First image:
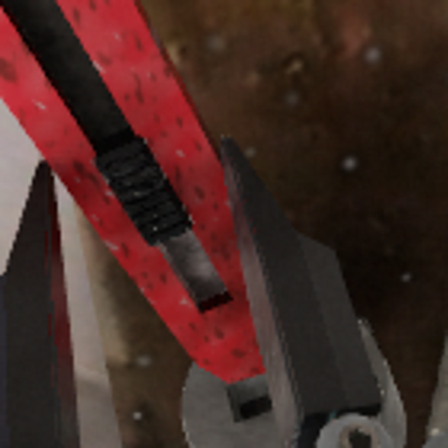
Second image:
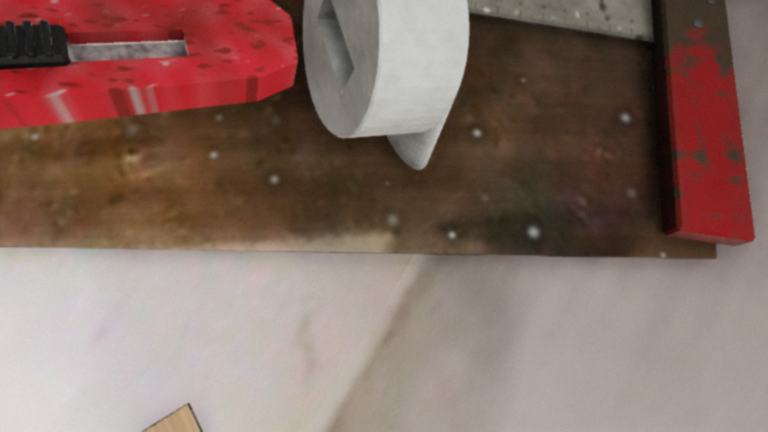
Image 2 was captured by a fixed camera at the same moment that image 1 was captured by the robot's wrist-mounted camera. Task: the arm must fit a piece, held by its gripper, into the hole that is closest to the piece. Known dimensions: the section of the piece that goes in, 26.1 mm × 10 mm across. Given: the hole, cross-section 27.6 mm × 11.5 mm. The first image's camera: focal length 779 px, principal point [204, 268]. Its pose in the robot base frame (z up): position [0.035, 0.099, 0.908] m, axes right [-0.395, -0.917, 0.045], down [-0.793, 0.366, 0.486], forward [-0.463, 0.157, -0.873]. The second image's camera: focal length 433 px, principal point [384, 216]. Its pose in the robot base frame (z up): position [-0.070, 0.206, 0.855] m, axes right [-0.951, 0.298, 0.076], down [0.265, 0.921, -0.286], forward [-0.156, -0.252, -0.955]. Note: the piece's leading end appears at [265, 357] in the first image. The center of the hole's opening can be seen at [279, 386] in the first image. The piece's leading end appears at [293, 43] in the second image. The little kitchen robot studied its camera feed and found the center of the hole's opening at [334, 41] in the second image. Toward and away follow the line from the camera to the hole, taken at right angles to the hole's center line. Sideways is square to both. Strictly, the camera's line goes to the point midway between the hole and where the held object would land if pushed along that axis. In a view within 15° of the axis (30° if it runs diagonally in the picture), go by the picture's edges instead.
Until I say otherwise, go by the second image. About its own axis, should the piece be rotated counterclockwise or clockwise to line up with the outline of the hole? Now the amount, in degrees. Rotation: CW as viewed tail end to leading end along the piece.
1° clockwise
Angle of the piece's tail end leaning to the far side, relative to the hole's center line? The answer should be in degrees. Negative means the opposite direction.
+3
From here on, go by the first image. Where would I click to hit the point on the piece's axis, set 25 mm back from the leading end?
[229, 295]
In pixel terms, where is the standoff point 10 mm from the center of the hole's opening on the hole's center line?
[267, 367]
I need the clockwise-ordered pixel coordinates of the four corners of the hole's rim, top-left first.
[225, 386], [323, 350], [336, 386], [234, 424]
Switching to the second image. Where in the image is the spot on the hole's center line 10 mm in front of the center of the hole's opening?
[301, 40]
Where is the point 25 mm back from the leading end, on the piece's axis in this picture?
[198, 47]
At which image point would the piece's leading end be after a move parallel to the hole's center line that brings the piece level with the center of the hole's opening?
[332, 44]
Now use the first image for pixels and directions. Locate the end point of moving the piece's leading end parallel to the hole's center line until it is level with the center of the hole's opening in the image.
[279, 380]
